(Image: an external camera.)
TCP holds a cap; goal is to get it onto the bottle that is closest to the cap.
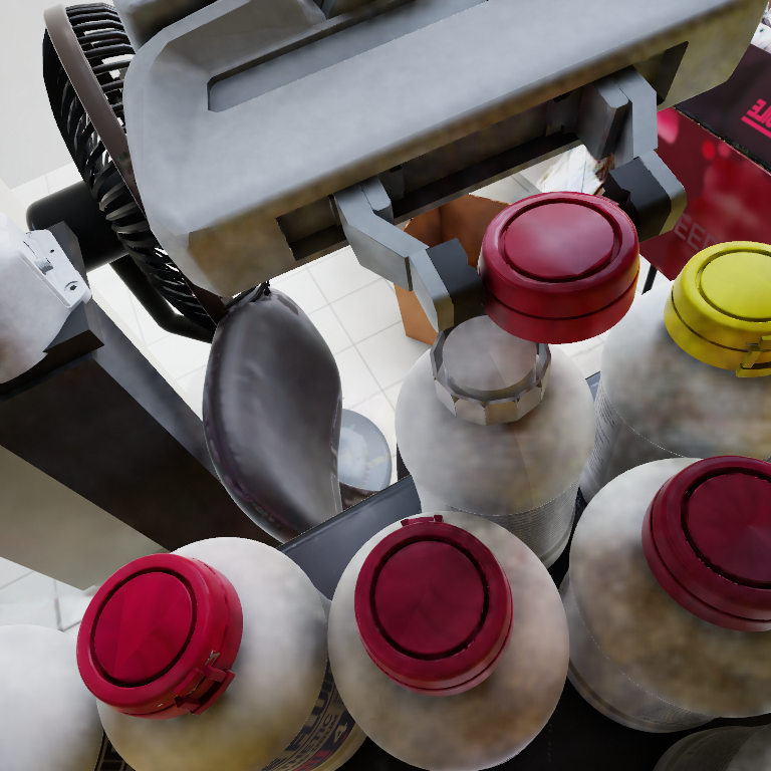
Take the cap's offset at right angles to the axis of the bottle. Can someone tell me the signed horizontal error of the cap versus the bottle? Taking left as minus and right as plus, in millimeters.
+20.2 mm
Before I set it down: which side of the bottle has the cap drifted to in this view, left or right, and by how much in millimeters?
Right, 20.2 millimeters
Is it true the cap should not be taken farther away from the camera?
Yes
